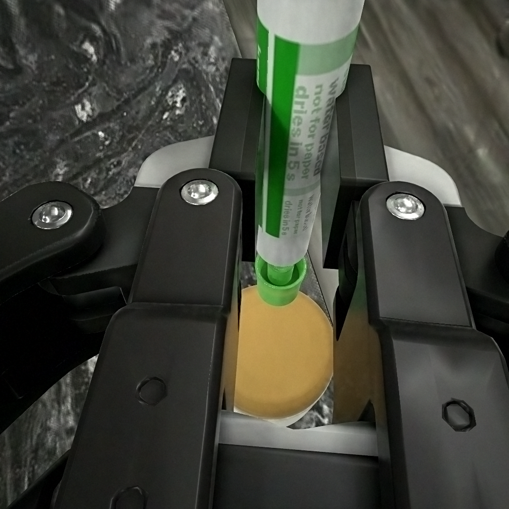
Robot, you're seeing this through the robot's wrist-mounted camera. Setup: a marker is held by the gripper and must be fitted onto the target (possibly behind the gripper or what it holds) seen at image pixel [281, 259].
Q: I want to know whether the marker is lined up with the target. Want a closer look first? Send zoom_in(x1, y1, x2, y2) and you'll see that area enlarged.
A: zoom_in(210, 170, 340, 300)
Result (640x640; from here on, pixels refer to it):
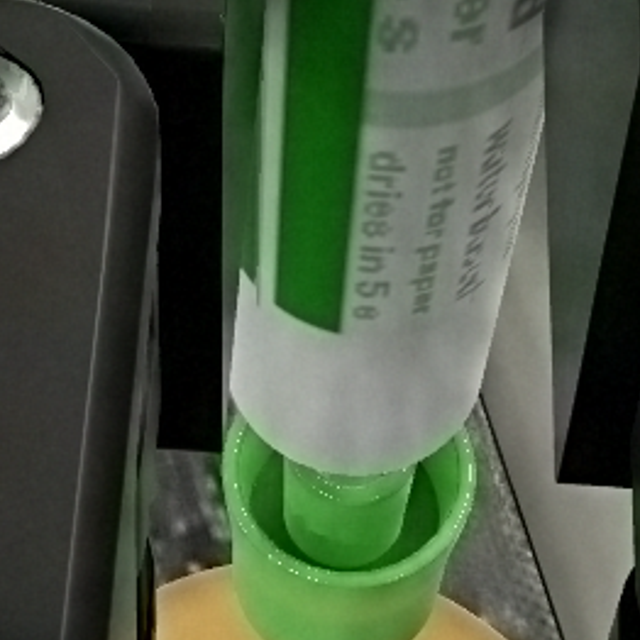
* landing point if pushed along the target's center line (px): (344, 442)
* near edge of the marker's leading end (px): (340, 479)
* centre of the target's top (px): (352, 441)
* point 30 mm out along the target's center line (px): (375, 239)
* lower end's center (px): (353, 363)
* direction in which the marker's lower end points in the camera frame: [0.00, 0.45, 0.89]
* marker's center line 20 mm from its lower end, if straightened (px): (369, 215)
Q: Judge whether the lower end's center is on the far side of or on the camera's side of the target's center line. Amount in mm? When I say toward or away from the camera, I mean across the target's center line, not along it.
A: 0.1 mm to the camera's side
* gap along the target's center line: 13.1 mm
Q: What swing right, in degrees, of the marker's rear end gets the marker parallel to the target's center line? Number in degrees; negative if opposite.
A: 0
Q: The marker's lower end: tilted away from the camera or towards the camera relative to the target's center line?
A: towards
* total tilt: 3°
